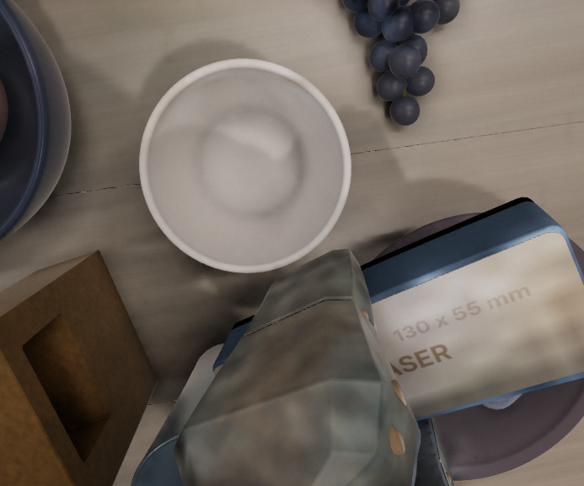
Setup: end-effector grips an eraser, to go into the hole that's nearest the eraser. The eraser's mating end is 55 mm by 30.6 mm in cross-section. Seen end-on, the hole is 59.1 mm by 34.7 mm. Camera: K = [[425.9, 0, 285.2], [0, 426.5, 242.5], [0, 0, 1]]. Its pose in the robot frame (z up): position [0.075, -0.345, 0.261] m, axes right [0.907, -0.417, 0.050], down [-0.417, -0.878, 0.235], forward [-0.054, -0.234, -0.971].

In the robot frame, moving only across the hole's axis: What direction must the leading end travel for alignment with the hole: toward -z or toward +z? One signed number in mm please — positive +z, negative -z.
-9.9
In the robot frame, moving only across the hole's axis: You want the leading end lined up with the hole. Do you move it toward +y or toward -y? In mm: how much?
25.1 mm +y
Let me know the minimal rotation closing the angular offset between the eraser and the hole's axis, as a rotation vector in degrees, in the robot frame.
[2, 17, -12]
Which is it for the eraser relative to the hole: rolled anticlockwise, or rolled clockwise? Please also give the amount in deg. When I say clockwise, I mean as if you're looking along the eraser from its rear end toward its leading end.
3° anticlockwise
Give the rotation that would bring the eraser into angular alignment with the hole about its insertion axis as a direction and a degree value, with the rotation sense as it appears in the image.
clockwise 3 deg
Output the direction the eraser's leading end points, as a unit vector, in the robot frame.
[-0.95, -0.09, -0.28]
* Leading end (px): (253, 391)
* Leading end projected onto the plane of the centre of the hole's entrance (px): (86, 444)
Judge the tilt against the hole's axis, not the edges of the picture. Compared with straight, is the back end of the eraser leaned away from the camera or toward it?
Toward the camera
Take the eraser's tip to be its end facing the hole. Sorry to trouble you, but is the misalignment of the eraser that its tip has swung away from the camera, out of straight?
Yes
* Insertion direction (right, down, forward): [-0.95, 0.31, 0.03]
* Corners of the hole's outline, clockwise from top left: (21, 346), (61, 312), (111, 414), (83, 464)
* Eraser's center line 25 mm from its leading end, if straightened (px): (307, 374)
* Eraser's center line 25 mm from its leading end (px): (302, 374)
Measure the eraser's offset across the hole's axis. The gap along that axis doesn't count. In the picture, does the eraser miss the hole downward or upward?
It misses downward in the picture.
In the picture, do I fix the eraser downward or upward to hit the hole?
Fix it upward in the picture.
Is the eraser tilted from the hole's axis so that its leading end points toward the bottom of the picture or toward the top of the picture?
Down
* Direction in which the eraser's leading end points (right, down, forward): [-0.84, 0.41, 0.35]
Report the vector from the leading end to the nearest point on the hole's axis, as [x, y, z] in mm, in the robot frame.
[3.0, 25.1, -9.9]
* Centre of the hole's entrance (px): (71, 384)
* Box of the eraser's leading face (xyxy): [208, 325, 289, 461]
